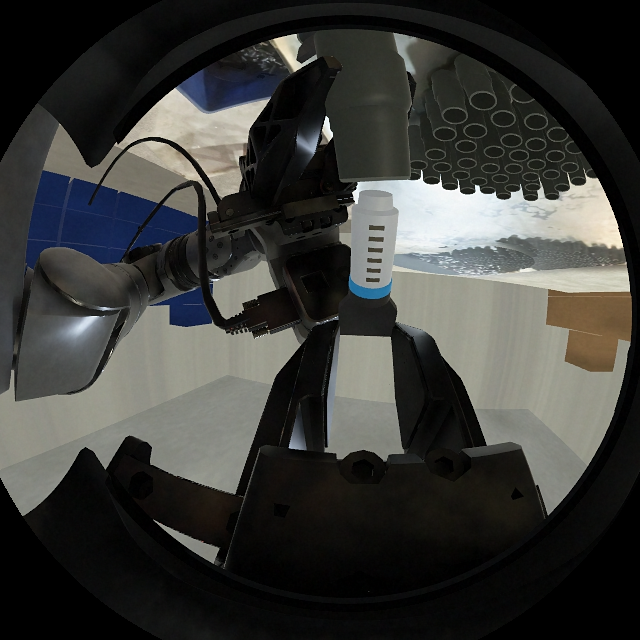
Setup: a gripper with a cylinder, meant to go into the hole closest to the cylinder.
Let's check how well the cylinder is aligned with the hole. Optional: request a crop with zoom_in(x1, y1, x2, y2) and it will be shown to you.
zoom_in(290, 140, 500, 350)
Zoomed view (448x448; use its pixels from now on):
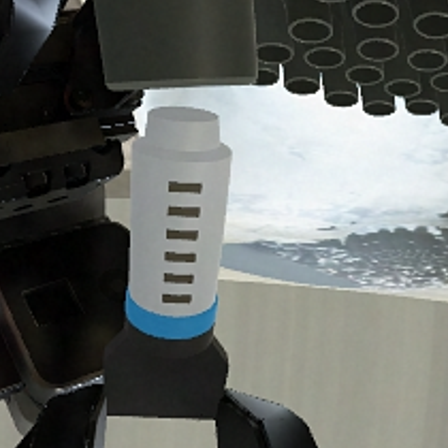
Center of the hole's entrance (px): (182, 84)
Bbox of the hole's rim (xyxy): [115, 81, 249, 89]
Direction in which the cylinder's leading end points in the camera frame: [-0.05, -0.74, -0.67]
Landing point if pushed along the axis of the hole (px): (180, 84)
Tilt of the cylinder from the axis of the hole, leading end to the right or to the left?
Right
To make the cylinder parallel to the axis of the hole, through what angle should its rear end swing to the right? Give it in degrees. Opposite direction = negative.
+7
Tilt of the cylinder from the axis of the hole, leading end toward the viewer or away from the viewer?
Toward
